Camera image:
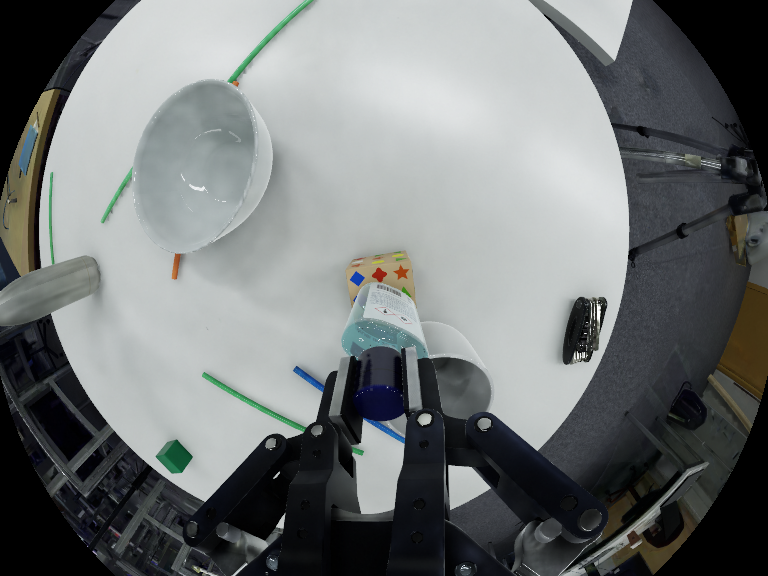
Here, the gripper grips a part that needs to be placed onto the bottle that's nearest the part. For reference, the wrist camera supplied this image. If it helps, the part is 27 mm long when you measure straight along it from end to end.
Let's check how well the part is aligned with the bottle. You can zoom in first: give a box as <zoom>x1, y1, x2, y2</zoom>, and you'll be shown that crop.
<zoom>340, 320, 440, 420</zoom>
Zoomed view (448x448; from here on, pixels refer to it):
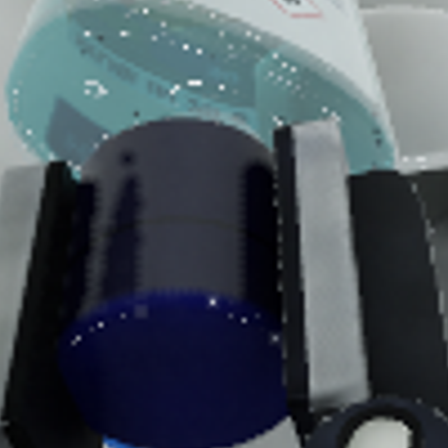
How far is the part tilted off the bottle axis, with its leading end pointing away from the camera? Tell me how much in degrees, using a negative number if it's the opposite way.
-11
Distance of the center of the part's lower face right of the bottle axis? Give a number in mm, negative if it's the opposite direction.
-2.1
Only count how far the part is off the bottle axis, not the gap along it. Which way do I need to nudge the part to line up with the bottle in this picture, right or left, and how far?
Right, 2.1 mm
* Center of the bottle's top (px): (203, 168)
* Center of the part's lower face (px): (184, 199)
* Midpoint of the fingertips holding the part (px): (185, 215)
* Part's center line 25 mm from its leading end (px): (180, 372)
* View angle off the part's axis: 42°
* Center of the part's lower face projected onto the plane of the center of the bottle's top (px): (185, 170)
